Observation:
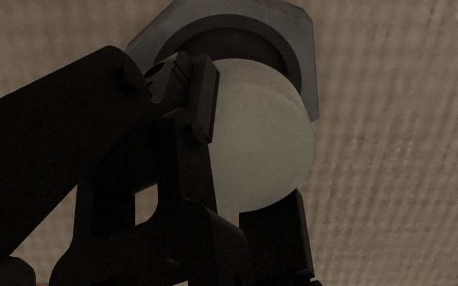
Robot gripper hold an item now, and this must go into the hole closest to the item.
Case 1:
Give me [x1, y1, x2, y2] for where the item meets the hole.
[100, 0, 370, 270]
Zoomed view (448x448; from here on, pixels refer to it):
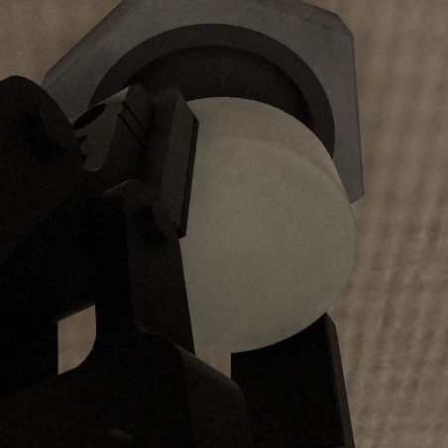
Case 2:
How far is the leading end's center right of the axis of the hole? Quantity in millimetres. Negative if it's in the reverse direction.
0.5
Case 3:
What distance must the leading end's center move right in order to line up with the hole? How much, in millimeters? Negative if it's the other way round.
-0.5
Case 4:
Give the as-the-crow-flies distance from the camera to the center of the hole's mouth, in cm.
17.1 cm
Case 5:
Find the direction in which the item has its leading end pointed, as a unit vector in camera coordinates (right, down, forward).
[-0.05, -0.57, 0.82]
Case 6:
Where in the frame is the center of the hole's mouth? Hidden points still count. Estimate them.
[209, 150]
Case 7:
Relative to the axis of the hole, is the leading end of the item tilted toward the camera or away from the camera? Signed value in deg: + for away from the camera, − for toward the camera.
-1.5
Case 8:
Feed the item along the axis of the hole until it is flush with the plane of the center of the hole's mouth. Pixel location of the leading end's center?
[210, 144]
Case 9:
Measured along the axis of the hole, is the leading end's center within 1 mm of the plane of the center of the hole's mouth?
No
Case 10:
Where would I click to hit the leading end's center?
[219, 208]
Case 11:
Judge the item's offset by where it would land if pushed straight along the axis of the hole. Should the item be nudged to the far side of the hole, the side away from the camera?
Yes
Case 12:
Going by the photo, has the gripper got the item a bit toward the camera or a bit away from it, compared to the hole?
A bit toward the camera, 1.7 mm.
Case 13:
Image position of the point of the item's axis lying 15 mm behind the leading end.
[224, 249]
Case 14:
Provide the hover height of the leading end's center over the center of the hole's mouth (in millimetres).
31.4 mm
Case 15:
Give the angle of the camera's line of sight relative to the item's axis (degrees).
32.3°
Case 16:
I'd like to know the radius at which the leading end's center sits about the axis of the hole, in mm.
1.8 mm
